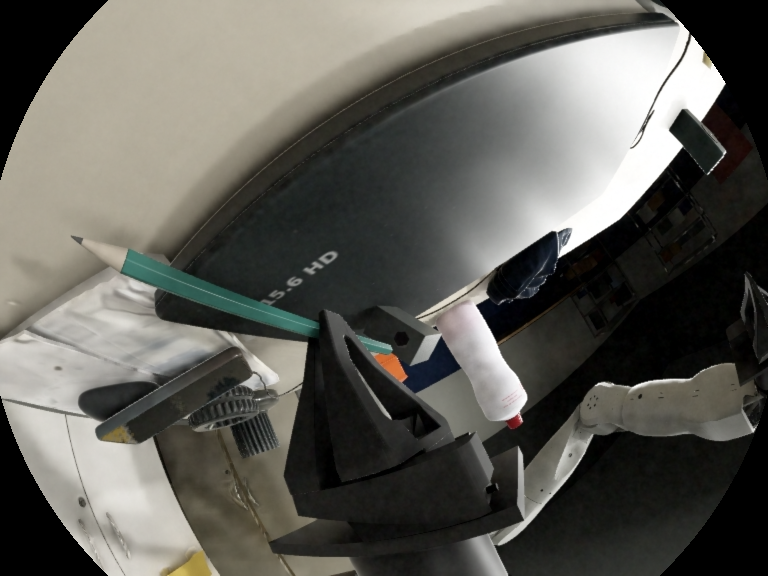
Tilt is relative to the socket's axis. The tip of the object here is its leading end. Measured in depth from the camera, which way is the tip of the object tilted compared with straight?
Away from the camera
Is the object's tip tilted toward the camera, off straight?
No.
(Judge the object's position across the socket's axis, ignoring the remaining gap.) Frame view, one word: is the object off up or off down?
down
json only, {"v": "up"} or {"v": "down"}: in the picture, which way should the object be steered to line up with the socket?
{"v": "up"}
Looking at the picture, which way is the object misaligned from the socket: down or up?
Down
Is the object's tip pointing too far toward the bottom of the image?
Yes
